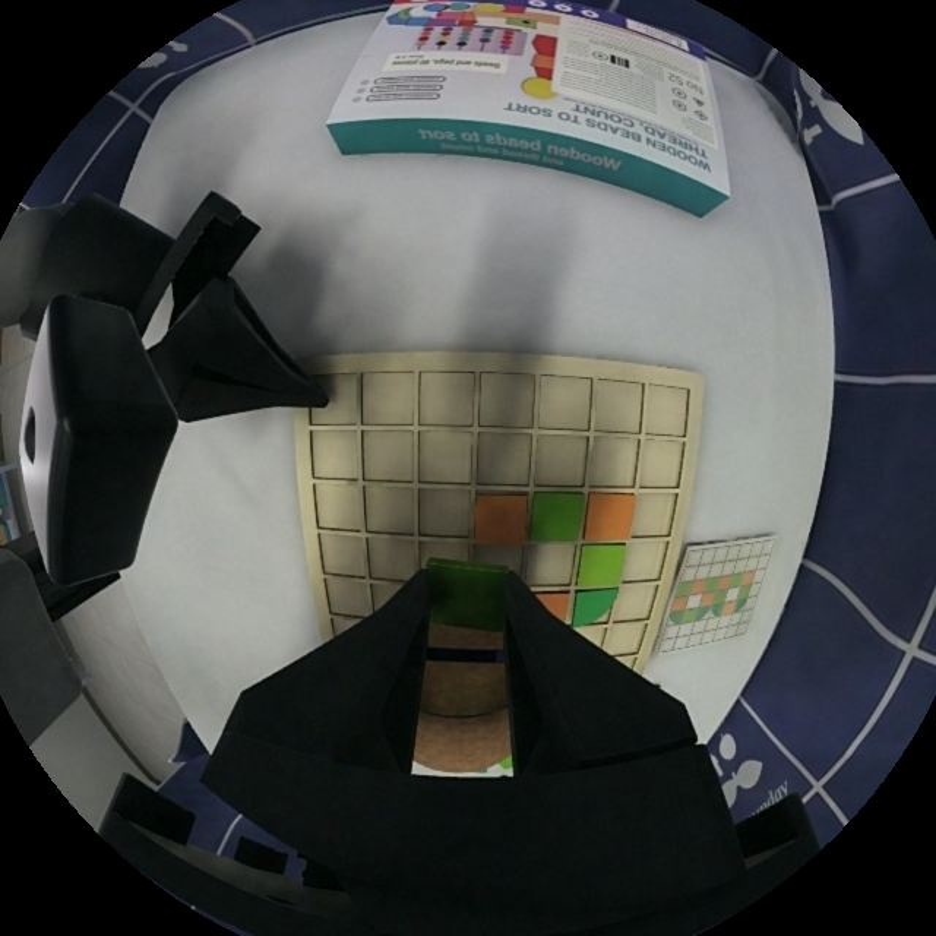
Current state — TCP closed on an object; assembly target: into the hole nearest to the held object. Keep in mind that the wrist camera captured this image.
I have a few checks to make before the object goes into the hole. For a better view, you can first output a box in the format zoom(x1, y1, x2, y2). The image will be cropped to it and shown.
zoom(410, 560, 570, 720)
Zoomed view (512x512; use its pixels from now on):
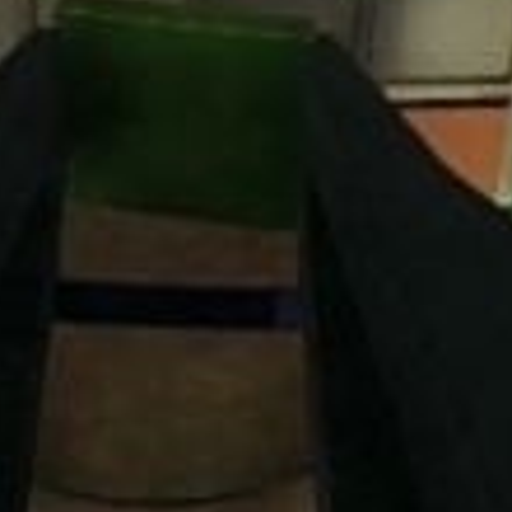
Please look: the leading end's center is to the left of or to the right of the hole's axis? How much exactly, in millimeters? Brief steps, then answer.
Leading end at (181, 208), hole at (154, 305)
Gap along the axis ≈ 14.5 mm
Pushed straight in, it lands at (179, 304)
Its miss has a component of 24.7 px to the right
Scale that way ≈ 8.6 px/mm
Offset = 24.7 / 8.6 = 2.9 mm
Final answer: 2.9 mm right
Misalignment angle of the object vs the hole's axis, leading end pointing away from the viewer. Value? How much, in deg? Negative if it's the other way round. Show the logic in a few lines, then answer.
If it were straight, the object would be seen about 53° from end-on
It's seen about 46° from end-on
Its rear end leans 53 - 46 = 7° toward the viewer, so its leading end points away from the viewer
Final answer: +7
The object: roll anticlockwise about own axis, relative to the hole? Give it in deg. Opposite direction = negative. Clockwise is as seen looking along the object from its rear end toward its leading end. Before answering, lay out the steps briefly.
Across its leading end, its midline runs from (66, 191) to (298, 222)
Matched to the hole, that would run from (64, 201) to (299, 212)
So it's rolled about 7° clockwise
Final answer: -7
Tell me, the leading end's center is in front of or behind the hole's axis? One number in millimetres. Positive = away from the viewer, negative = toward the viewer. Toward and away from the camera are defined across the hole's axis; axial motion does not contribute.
+0.3
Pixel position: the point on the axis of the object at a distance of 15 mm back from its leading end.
(185, 104)
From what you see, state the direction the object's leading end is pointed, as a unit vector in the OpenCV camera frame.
[-0.03, 0.95, 0.32]
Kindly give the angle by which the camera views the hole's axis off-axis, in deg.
48
